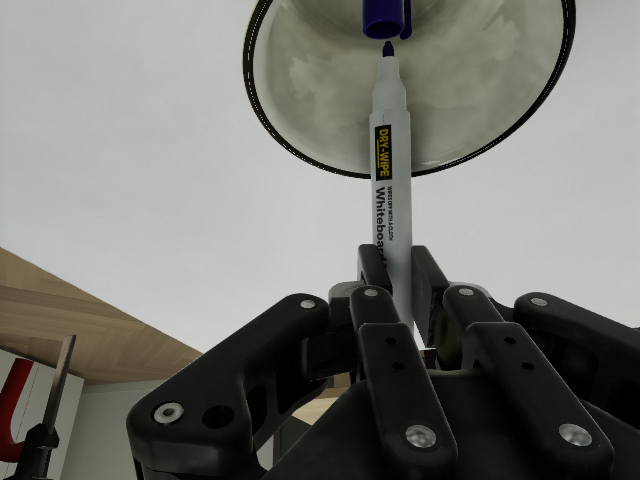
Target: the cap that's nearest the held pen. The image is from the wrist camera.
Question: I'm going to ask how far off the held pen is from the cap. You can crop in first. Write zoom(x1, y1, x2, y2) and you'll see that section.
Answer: zoom(320, 0, 430, 110)
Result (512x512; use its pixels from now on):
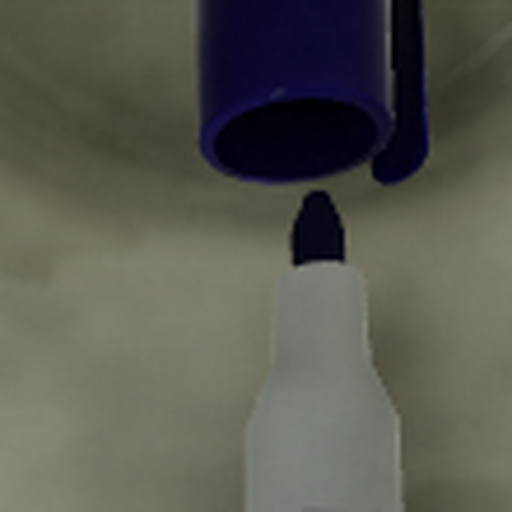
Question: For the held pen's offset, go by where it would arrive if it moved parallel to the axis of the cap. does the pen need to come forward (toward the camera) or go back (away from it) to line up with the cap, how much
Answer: forward, 2 mm
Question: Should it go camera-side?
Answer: Yes.
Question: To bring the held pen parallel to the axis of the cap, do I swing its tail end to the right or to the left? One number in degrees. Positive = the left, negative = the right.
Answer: 0
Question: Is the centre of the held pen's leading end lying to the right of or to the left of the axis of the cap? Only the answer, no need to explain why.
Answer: right
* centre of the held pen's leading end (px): [316, 190]
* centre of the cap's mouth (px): [294, 140]
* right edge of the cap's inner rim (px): [378, 132]
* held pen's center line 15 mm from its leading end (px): [320, 372]
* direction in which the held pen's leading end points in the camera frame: [-0.02, -1.00, 0.03]
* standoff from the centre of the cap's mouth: 3 mm
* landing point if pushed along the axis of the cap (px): [315, 151]
